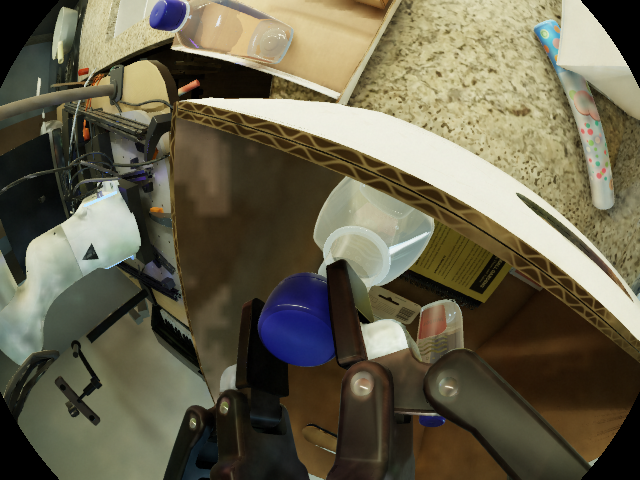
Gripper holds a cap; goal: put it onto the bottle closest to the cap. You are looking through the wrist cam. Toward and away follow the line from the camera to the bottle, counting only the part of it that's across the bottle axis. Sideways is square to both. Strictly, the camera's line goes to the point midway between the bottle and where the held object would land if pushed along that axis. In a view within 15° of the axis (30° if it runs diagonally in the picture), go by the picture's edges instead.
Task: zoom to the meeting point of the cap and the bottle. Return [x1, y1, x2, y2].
[260, 210, 400, 350]
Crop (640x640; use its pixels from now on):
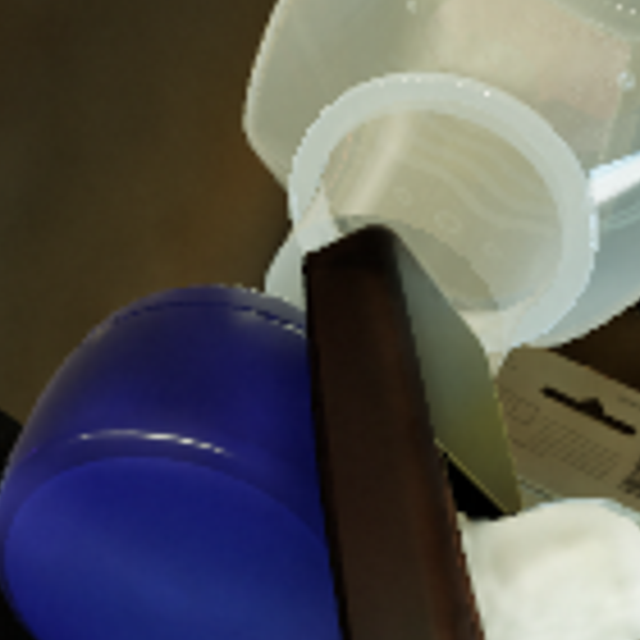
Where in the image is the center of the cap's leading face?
(228, 431)
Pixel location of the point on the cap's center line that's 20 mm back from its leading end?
(177, 579)
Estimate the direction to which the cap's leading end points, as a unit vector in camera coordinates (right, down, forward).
[0.15, -0.32, 0.93]
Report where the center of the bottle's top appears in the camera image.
(381, 326)
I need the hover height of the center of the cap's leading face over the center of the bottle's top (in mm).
12 mm
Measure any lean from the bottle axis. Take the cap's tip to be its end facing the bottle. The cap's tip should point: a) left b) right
b
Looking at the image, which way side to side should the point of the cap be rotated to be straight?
Right
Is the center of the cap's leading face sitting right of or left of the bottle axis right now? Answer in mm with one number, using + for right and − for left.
-7
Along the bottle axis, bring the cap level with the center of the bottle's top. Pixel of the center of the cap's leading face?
(281, 353)
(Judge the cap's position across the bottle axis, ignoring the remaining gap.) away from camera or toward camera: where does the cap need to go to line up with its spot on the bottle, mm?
toward camera, 10 mm
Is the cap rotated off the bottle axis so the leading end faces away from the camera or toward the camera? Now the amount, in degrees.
Away, 14 degrees
